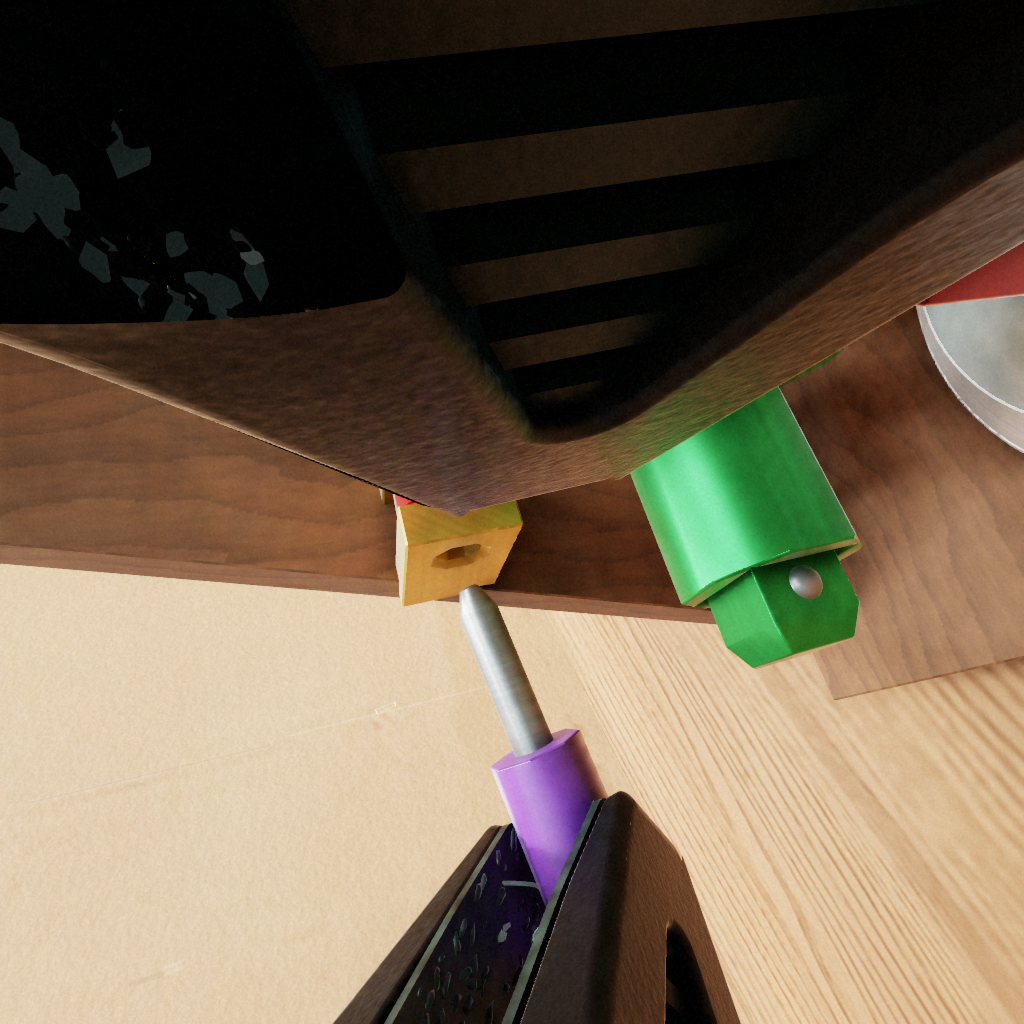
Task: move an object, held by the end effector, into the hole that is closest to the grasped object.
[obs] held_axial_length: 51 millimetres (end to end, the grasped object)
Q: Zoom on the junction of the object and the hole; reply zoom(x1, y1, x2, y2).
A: zoom(360, 530, 640, 810)
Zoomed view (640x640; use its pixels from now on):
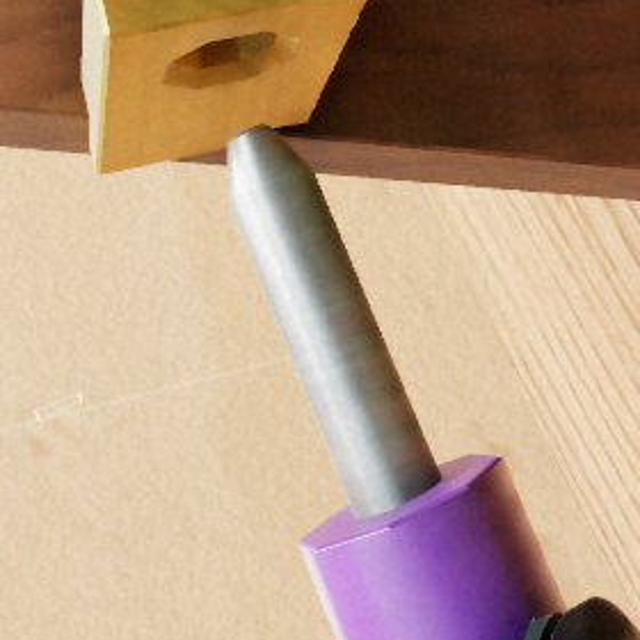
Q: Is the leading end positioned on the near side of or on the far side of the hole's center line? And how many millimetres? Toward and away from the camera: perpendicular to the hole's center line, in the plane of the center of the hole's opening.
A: 7 mm to the far side
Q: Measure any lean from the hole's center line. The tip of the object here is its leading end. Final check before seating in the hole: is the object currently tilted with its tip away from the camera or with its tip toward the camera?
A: It is tilted with its tip 10° toward the camera.
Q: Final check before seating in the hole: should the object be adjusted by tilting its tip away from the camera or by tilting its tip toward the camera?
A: It should be adjusted by tilting its tip 10° away from the camera.
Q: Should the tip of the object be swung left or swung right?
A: It should be swung right.
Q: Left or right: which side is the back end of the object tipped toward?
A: Right
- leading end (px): [247, 130]
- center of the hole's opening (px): [230, 60]
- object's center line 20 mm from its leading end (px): [367, 421]
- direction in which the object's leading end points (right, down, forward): [-0.39, -0.90, 0.18]
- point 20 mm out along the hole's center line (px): [312, 381]
